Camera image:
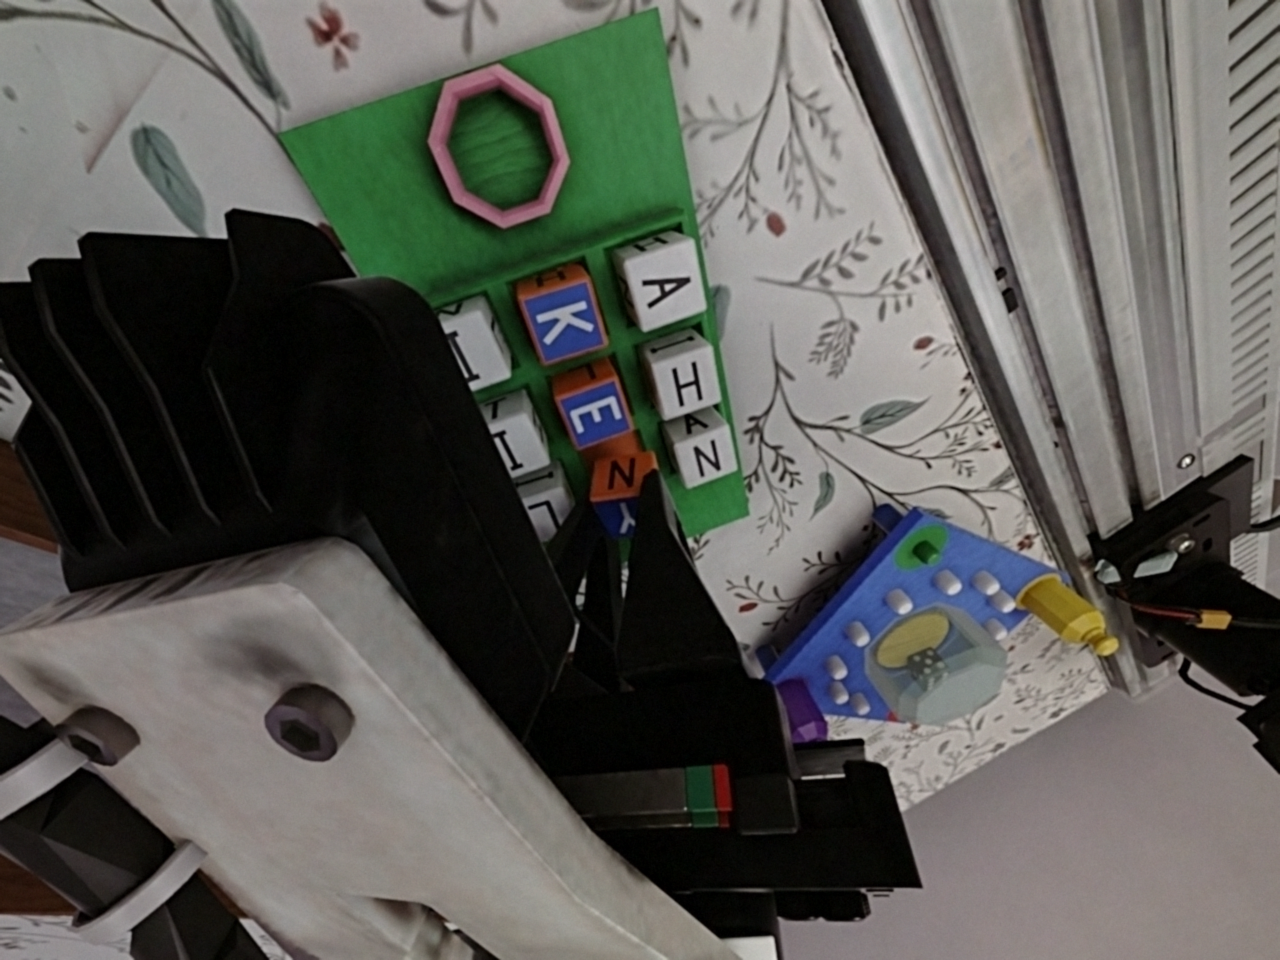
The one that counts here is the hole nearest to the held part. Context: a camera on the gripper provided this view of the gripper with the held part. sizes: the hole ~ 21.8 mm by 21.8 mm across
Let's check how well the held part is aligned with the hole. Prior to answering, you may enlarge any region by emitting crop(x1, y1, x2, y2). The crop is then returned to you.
crop(550, 360, 720, 530)
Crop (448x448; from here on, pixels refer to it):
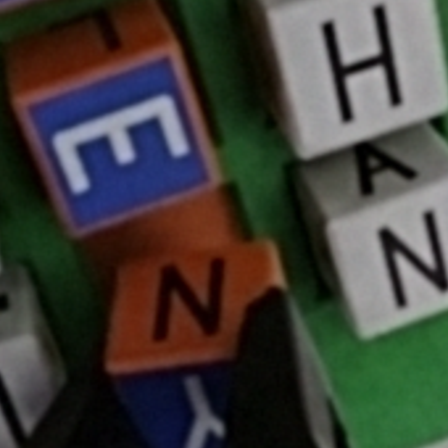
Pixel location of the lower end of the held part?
(213, 303)
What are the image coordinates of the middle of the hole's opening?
(178, 281)
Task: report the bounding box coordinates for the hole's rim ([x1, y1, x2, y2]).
[70, 182, 277, 373]
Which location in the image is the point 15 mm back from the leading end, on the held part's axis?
(206, 386)
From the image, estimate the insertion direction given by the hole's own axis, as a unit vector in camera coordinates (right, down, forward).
[-0.23, -0.53, 0.82]
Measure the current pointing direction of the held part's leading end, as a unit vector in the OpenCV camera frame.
[0.04, -0.68, 0.73]
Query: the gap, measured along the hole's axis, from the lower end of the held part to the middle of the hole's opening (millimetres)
13
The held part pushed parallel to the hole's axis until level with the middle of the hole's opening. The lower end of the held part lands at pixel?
(194, 255)
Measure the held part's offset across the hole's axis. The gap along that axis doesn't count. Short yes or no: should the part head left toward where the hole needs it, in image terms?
Yes
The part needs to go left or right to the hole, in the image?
Left
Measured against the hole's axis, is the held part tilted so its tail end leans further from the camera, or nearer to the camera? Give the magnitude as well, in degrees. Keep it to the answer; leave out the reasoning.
5° further
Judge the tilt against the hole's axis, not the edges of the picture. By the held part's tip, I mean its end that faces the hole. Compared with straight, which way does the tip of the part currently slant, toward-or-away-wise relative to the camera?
Toward the camera
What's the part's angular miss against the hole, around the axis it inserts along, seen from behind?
2 degrees clockwise
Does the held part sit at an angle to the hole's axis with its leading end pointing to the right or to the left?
Right
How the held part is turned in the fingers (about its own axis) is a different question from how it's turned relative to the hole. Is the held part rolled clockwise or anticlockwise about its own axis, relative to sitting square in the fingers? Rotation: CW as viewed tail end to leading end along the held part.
Clockwise
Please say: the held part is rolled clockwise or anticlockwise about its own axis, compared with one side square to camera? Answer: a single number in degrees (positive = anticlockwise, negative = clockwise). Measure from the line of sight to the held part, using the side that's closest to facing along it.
17
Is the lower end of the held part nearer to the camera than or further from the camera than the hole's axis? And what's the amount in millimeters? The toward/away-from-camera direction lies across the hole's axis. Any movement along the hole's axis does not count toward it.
3 mm nearer
